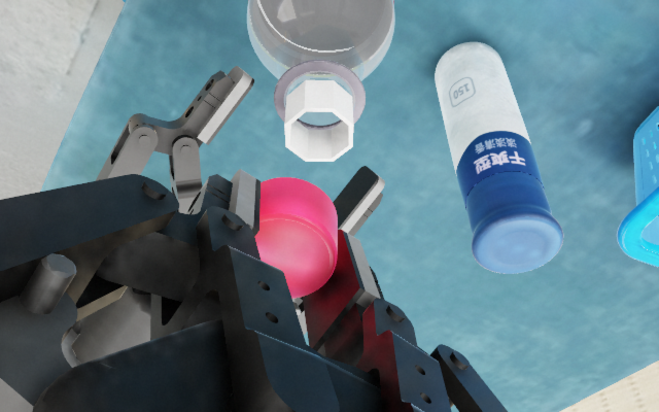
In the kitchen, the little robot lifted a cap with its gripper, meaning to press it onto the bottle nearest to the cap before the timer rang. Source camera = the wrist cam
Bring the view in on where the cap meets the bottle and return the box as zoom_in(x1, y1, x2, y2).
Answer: zoom_in(190, 40, 470, 320)
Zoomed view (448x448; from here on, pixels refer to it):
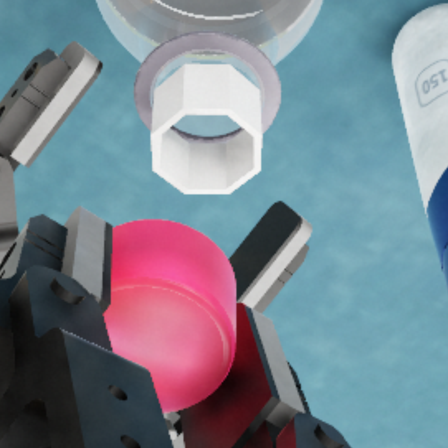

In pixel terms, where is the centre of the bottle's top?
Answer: (206, 153)

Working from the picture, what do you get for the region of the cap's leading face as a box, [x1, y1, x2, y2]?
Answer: [75, 219, 236, 353]

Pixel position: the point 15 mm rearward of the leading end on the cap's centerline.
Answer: (149, 336)

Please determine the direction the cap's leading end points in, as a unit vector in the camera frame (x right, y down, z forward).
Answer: [0.02, -0.52, 0.85]

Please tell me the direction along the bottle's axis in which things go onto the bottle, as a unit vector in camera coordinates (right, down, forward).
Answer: [0.00, -0.71, 0.70]

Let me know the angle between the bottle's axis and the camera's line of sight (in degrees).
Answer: 38.8°

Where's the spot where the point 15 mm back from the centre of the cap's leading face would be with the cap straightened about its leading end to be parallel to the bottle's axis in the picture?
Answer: (151, 351)

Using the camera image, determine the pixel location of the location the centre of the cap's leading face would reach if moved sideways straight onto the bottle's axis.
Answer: (204, 277)

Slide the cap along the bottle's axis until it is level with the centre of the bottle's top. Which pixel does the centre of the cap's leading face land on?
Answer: (163, 165)

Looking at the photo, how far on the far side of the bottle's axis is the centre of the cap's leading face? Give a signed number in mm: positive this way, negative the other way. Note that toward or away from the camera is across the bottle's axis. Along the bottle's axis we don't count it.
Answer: 3.8

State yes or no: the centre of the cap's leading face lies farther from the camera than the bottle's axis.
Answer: Yes

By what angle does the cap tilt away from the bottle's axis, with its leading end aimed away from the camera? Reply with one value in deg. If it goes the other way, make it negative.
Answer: 13.6

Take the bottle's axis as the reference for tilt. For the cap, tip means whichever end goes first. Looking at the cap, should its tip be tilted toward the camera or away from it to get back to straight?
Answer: toward

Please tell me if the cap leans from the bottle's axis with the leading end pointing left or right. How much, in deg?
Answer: Right, 1.9°
